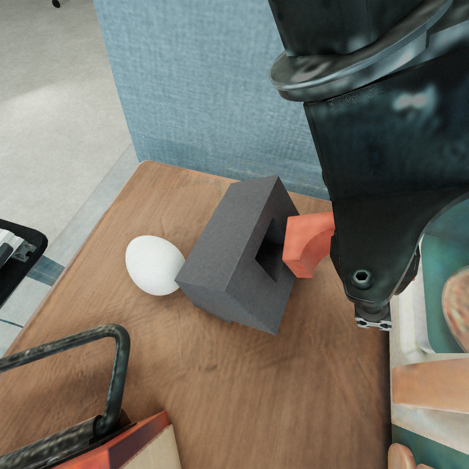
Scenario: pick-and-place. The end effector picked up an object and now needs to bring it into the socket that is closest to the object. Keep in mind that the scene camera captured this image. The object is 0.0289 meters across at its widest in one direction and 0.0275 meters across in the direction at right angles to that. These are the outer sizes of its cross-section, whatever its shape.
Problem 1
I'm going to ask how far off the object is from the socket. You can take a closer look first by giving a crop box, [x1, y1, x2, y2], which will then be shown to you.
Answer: [220, 190, 360, 330]
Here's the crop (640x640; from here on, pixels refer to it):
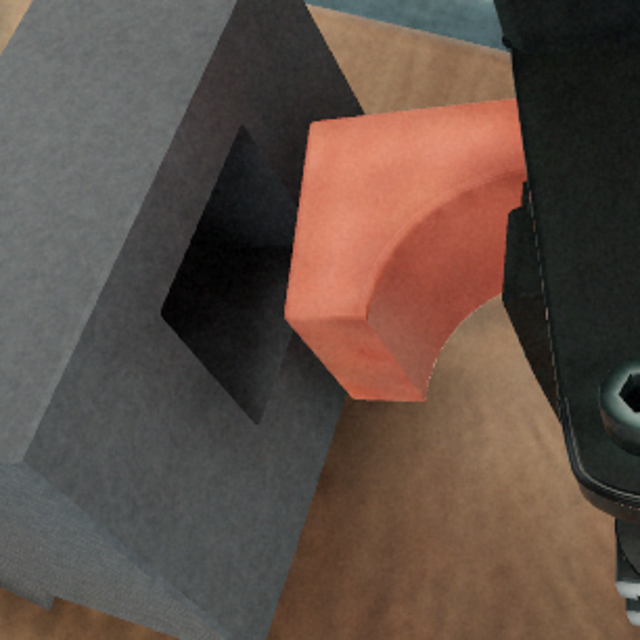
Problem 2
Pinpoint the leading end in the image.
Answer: [330, 263]
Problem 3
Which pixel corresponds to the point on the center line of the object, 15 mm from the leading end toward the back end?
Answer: [444, 258]
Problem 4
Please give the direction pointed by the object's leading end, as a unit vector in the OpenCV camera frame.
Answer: [-0.84, 0.07, 0.54]
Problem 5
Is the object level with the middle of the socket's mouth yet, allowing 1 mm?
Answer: No
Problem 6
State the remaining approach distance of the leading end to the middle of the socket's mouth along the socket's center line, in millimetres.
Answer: 6.7 mm
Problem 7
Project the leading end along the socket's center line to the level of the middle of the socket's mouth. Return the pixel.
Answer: [286, 261]
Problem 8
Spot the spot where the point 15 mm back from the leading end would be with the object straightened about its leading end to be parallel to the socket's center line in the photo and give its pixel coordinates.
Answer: [438, 269]
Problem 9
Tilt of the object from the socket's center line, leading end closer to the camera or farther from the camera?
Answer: Closer
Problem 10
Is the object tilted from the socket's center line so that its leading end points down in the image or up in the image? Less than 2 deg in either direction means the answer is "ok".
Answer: Down
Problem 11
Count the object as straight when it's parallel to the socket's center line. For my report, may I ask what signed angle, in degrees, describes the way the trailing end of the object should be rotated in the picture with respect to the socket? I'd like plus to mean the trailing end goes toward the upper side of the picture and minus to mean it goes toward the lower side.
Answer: -5°
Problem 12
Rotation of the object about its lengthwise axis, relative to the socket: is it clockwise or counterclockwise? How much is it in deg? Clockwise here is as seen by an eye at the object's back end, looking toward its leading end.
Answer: Counterclockwise, 8 deg
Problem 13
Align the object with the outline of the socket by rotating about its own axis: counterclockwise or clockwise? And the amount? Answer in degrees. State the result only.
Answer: Clockwise, 8 deg
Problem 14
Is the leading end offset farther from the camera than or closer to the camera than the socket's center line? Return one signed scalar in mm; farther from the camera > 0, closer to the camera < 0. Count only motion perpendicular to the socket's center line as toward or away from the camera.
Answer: 9.5
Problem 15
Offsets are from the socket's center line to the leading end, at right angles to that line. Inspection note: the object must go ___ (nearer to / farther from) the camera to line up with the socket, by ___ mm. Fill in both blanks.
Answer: Nearer to, 9.5 mm
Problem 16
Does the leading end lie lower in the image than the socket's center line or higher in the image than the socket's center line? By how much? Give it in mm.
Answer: Higher, 2.4 mm
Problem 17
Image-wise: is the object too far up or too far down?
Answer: Too far up
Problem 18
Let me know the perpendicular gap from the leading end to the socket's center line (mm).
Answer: 9.8 mm
